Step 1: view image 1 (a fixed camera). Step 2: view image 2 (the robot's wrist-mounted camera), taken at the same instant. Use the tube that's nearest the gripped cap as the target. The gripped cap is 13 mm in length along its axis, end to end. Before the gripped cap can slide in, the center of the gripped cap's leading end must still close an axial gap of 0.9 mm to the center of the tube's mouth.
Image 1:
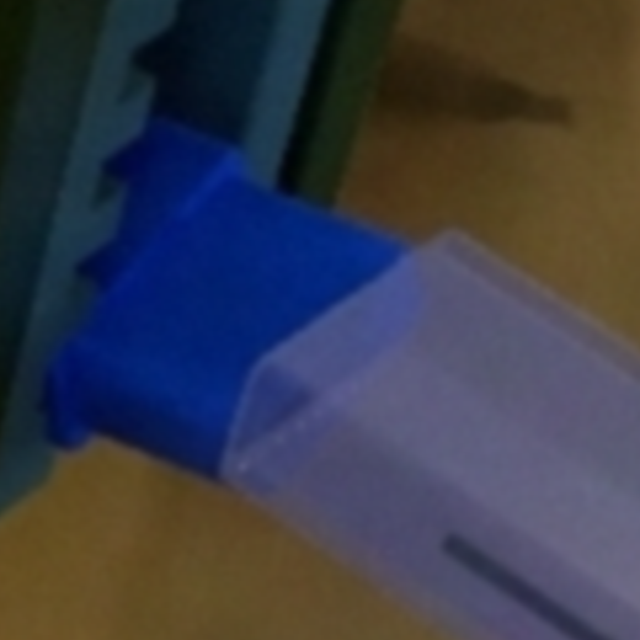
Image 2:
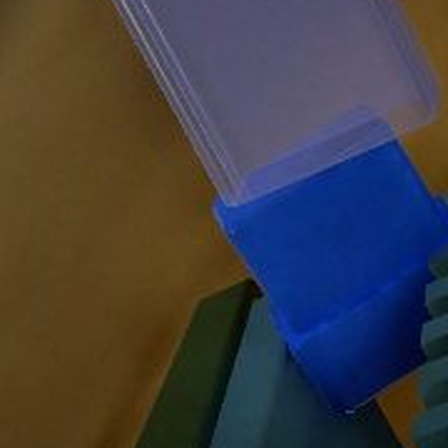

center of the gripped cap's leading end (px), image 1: [343, 375]
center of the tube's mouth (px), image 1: [335, 350]
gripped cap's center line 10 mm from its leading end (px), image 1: [89, 274]
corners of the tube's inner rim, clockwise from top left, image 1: [257, 369], [442, 239], [410, 332], [227, 463]
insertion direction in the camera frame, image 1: [0.73, 0.60, -0.34]
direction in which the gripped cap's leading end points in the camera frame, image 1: [0.75, 0.43, -0.51]
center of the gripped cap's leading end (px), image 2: [295, 162]
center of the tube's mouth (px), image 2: [335, 147]
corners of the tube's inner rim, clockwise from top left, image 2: [249, 172], [431, 92], [428, 120], [237, 203]
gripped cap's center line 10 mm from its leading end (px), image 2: [390, 306]
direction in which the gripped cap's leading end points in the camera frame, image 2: [-0.46, -0.71, -0.53]
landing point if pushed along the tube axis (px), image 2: [287, 147]
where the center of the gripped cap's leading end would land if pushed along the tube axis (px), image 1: [364, 389]

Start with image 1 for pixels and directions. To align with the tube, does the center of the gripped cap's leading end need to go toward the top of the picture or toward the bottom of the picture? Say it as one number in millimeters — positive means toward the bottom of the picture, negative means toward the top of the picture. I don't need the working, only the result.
-0.5

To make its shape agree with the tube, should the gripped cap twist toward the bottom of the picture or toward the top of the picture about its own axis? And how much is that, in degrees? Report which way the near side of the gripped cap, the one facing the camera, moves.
18° up

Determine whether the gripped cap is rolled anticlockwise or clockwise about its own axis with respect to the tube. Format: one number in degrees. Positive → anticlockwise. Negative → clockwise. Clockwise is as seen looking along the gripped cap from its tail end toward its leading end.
-18

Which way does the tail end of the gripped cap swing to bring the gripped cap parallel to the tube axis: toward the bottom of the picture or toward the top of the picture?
up

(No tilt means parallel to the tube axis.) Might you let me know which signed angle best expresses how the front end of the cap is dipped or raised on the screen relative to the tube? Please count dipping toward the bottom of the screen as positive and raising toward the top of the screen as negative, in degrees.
-11°

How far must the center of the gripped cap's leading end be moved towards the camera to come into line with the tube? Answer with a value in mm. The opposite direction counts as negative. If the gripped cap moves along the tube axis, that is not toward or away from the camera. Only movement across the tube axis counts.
4.2

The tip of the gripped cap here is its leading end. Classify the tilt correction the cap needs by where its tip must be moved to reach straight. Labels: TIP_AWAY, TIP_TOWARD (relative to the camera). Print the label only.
TIP_AWAY
